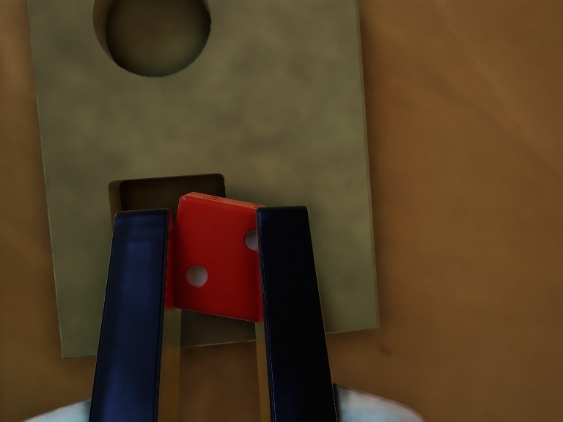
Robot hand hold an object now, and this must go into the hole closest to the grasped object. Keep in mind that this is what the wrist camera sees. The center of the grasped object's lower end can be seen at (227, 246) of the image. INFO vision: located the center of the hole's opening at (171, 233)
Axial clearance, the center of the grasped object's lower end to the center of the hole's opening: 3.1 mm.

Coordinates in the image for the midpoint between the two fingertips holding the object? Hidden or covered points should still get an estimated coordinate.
(216, 247)

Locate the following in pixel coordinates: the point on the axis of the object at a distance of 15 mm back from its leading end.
(225, 260)

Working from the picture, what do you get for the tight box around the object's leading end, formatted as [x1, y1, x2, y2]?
[171, 190, 283, 301]

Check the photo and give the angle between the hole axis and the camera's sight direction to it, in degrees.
8 deg

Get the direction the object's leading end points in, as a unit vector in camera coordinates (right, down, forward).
[-0.08, -0.06, 0.99]

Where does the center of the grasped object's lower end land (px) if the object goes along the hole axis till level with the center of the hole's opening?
(228, 244)

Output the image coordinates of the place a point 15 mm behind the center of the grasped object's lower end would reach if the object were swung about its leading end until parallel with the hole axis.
(226, 259)

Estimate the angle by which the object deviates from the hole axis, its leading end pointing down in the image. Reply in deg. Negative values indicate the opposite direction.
-1

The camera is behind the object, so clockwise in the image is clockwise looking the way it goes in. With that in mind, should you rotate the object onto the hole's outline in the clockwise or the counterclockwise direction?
Rotate it in the counterclockwise direction.

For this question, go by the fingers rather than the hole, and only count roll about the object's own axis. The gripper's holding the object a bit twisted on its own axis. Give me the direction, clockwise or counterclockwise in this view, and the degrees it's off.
Clockwise, 12°

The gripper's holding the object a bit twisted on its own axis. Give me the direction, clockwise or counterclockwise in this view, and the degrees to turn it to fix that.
Counterclockwise, 12°

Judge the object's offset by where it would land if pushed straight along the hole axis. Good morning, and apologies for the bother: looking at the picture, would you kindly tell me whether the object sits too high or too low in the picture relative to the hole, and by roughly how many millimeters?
Too low, by 1.9 mm
